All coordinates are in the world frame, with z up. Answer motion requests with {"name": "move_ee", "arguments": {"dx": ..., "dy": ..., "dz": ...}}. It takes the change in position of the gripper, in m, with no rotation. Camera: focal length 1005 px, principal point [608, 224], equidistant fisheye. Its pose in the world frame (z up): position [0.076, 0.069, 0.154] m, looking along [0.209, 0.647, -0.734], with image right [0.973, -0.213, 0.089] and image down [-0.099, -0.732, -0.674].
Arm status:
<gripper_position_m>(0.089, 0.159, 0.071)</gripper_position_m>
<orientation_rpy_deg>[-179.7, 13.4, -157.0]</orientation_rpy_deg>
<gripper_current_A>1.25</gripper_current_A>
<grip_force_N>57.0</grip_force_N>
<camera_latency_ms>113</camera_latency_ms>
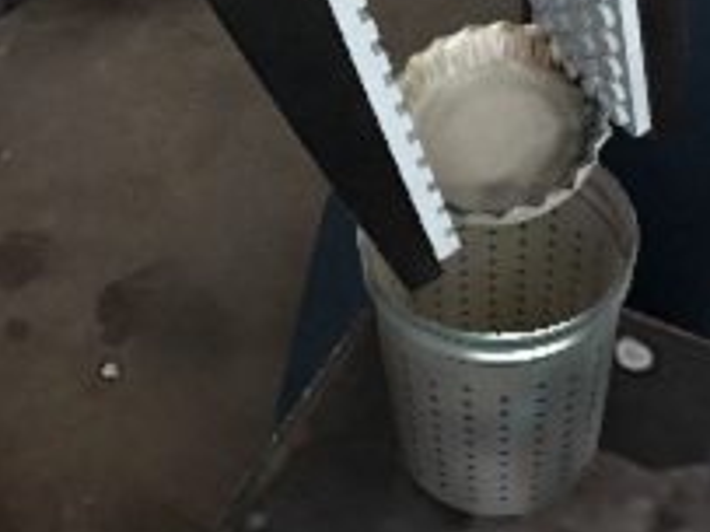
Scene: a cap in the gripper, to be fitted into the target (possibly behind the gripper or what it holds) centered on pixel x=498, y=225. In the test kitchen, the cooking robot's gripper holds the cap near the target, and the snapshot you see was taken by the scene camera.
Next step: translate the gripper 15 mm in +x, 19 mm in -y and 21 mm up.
{"name": "move_ee", "arguments": {"dx": 0.015, "dy": -0.019, "dz": 0.021}}
